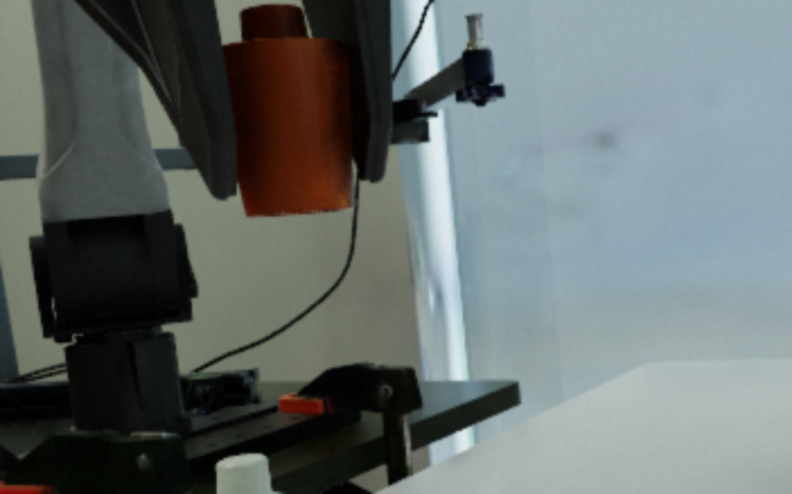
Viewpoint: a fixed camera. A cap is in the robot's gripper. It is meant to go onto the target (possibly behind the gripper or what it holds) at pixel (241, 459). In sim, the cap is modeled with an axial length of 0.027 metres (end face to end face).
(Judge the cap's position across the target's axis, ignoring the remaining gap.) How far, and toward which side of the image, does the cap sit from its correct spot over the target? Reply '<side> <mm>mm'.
right 11.6mm
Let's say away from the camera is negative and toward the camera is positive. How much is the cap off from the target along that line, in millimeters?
-7.4 mm
